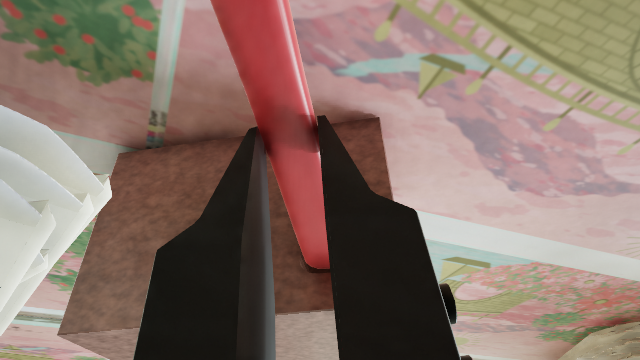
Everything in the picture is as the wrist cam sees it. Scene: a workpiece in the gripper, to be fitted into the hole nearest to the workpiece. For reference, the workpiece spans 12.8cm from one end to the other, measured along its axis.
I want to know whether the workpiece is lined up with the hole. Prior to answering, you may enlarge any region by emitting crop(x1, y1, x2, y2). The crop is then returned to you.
crop(250, 200, 410, 360)
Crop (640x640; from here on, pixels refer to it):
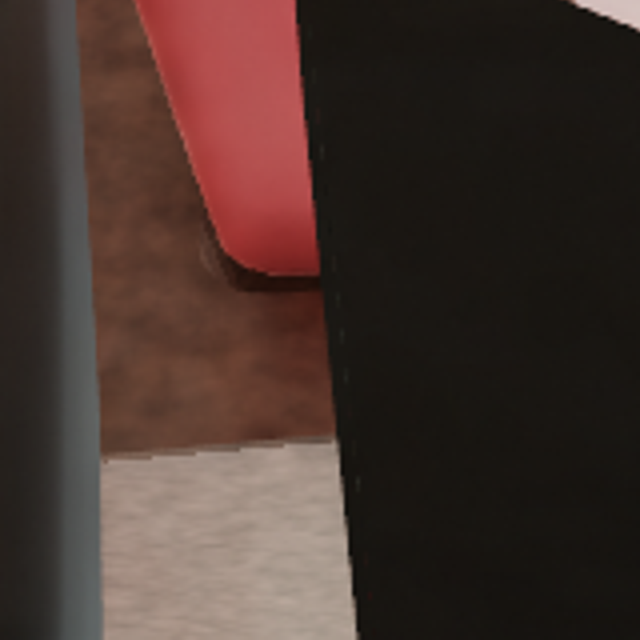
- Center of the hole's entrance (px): (315, 227)
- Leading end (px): (319, 261)
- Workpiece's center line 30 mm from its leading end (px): (261, 67)
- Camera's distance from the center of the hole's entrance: 14.3 cm
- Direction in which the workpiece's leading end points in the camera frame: [0.15, 0.60, 0.79]
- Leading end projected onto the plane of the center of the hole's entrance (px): (322, 269)
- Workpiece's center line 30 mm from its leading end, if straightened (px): (255, 69)
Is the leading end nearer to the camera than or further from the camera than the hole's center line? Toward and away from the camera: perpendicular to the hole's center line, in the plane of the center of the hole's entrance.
Nearer
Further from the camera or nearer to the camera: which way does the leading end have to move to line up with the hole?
Further
